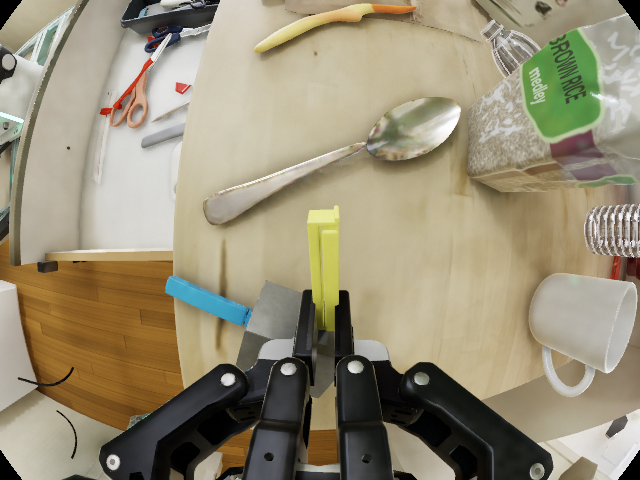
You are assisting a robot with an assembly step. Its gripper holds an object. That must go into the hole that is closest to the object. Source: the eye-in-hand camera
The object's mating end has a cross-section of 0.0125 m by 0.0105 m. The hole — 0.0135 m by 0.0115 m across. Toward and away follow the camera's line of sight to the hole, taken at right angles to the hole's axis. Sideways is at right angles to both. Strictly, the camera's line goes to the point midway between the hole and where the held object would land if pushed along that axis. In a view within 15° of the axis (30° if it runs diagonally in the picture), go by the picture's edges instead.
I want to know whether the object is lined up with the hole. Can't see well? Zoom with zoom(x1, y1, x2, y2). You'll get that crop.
zoom(260, 230, 410, 380)
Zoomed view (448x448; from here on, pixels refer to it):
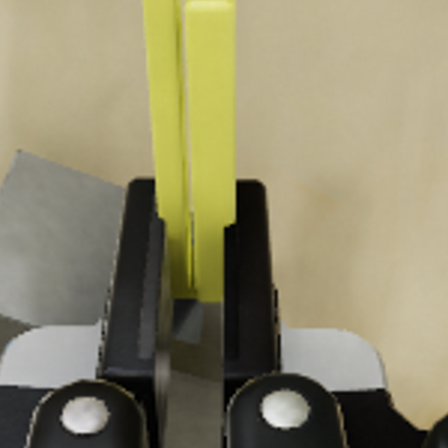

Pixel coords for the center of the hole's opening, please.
[170, 304]

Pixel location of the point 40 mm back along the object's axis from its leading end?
[192, 61]

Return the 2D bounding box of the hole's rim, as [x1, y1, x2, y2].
[133, 272, 204, 343]

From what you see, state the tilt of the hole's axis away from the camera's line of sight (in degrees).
44°

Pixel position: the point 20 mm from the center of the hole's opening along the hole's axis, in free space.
[216, 223]

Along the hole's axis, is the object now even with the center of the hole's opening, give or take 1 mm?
No

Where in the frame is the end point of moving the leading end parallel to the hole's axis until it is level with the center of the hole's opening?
[178, 315]

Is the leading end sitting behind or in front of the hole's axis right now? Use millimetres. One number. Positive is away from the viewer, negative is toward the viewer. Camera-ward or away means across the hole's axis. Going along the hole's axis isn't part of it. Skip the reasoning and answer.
-1

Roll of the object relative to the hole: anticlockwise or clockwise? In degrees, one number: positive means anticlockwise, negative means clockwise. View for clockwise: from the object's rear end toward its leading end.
3

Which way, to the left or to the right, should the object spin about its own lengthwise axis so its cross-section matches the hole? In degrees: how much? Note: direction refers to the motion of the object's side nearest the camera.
Left, 3°

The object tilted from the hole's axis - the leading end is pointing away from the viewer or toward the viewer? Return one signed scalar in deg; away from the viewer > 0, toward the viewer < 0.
9

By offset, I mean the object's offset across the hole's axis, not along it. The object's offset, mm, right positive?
2 mm

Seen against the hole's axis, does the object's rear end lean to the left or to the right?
Left

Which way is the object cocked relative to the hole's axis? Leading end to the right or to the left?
Right

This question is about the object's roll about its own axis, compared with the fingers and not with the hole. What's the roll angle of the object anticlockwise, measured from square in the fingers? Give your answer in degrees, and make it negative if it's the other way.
0
